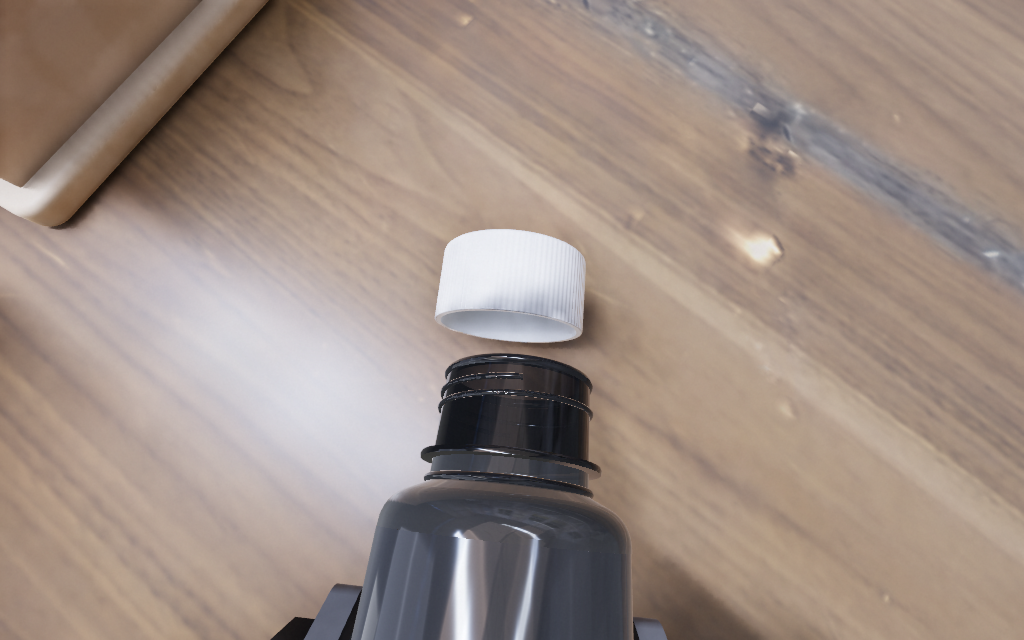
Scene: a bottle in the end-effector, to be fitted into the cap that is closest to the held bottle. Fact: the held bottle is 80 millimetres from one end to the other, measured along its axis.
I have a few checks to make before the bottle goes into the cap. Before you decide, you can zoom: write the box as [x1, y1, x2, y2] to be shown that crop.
[370, 150, 860, 640]
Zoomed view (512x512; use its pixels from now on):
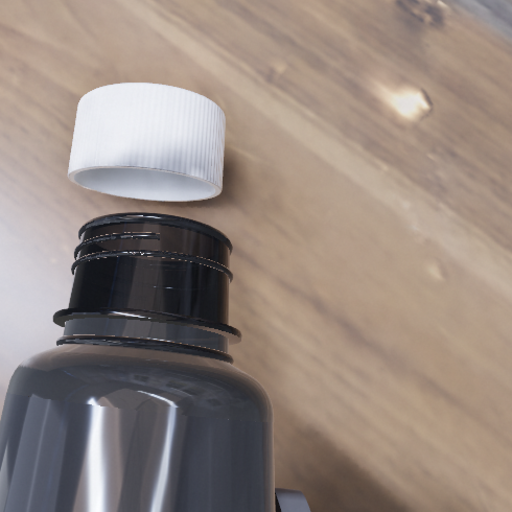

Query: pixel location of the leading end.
x=155, y=240

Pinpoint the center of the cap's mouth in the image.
x=144, y=186

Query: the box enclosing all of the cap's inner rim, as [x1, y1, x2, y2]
[74, 167, 216, 200]

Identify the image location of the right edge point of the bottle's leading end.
x=231, y=248

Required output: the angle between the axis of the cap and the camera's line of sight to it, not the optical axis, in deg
78

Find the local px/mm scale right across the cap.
4.2

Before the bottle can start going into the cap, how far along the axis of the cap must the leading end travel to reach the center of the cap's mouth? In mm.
13 mm

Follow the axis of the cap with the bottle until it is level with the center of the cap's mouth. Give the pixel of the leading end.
x=160, y=179

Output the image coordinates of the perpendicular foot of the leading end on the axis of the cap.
x=138, y=241

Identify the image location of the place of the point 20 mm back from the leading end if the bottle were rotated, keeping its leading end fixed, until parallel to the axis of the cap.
x=146, y=338

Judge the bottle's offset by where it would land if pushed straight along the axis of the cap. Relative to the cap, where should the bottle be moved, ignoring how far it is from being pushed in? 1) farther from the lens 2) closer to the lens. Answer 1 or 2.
1

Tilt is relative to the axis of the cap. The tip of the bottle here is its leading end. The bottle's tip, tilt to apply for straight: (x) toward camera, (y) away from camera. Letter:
x

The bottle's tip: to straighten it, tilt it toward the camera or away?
Toward, by 14°.
